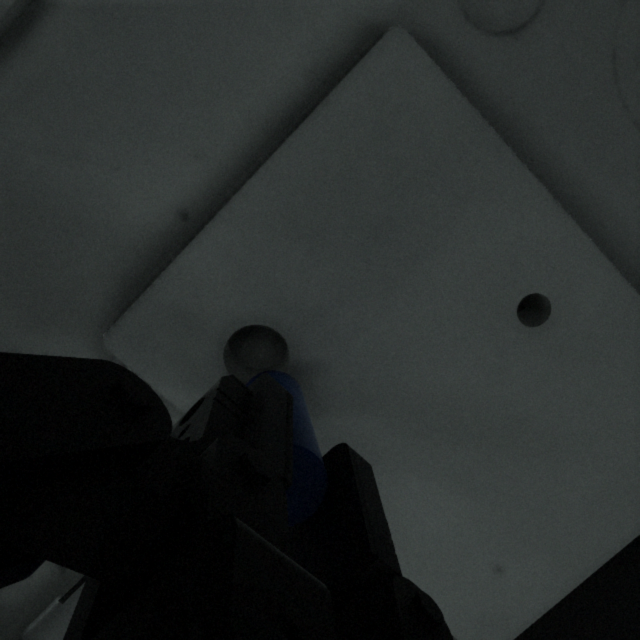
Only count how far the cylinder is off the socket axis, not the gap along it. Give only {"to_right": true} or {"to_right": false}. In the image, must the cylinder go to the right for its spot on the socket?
{"to_right": false}
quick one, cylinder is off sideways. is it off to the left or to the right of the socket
to the right
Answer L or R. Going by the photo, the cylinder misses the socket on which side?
R
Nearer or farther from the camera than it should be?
farther
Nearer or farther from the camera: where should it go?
nearer
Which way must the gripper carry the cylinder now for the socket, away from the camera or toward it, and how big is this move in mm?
Toward the camera, 9.9 mm.
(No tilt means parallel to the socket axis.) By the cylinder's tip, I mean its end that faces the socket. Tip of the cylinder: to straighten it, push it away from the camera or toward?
Toward
